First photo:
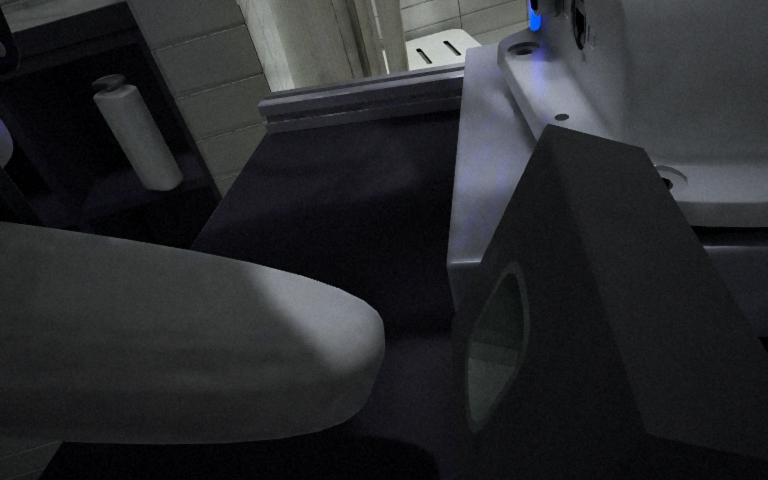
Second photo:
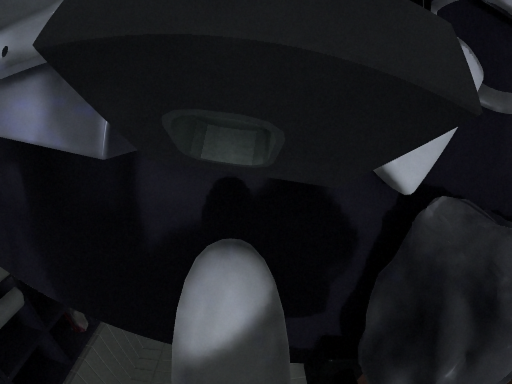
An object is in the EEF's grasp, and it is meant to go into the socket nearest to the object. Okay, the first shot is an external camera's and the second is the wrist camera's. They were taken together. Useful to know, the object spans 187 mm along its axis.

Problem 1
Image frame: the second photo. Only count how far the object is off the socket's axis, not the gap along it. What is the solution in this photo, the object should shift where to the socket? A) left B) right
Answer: A

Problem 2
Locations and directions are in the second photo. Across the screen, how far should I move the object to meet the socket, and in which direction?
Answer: 6.8 mm to the left

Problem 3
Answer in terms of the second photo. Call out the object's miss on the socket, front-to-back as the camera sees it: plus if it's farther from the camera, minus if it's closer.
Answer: +8.4 mm

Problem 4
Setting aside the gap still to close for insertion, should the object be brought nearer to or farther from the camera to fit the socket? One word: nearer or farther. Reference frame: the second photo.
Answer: nearer

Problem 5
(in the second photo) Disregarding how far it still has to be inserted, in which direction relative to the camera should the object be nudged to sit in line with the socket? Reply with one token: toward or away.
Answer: toward

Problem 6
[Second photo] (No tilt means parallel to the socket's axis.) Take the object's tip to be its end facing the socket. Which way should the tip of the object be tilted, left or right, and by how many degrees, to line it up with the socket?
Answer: Right, 7 degrees

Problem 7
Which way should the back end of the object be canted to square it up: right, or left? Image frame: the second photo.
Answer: It should be canted left.
